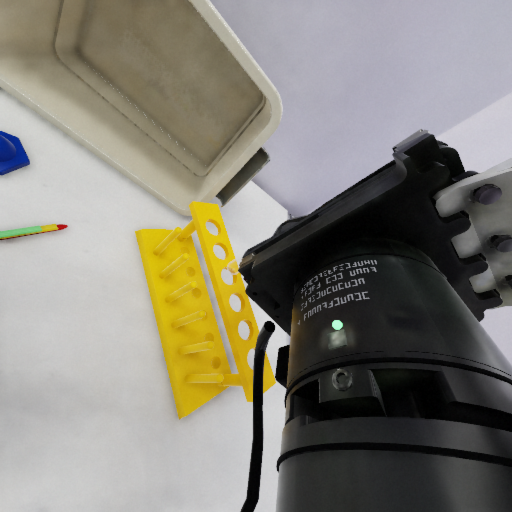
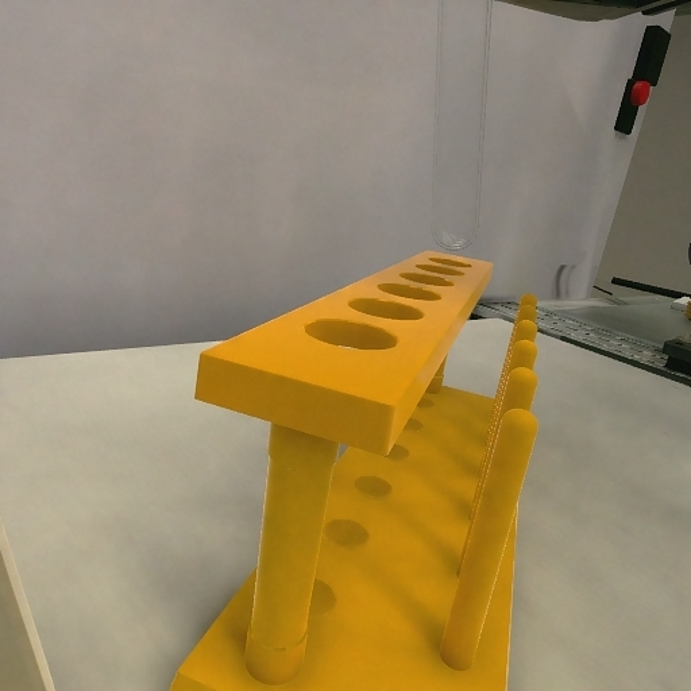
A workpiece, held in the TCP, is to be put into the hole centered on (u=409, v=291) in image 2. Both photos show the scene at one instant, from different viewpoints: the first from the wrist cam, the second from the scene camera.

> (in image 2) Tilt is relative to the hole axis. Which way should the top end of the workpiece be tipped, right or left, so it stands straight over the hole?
It should be tipped right.
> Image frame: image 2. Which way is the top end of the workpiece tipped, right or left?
It's tipped left.
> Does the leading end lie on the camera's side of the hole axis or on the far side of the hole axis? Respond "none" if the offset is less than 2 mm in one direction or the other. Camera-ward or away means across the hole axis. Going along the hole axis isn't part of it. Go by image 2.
Camera's side
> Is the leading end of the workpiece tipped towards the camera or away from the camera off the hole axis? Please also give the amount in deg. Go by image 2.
Away, 2.4°
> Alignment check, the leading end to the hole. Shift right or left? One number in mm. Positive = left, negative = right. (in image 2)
12
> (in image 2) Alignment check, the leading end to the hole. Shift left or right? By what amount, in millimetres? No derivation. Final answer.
Left, 12 mm
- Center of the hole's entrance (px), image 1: (229, 275)
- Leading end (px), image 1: (229, 270)
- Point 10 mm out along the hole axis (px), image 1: (234, 273)
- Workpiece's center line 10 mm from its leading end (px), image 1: (235, 266)
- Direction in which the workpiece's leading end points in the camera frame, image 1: [-0.74, 0.44, 0.51]
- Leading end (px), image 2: (453, 250)
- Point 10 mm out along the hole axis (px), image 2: (415, 262)
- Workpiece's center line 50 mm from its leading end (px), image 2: (461, 80)
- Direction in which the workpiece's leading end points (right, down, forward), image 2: [0.02, 0.95, 0.32]
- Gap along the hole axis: 17 mm
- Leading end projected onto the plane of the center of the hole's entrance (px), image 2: (443, 300)
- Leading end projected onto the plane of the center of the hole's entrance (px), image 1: (220, 275)
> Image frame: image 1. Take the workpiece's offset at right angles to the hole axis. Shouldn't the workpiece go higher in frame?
No
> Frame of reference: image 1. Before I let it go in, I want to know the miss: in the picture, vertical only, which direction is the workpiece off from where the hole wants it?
Up
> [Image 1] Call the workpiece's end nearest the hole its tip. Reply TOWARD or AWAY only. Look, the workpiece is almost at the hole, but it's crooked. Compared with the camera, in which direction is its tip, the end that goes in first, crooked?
TOWARD
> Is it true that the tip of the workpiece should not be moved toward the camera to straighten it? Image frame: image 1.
Yes
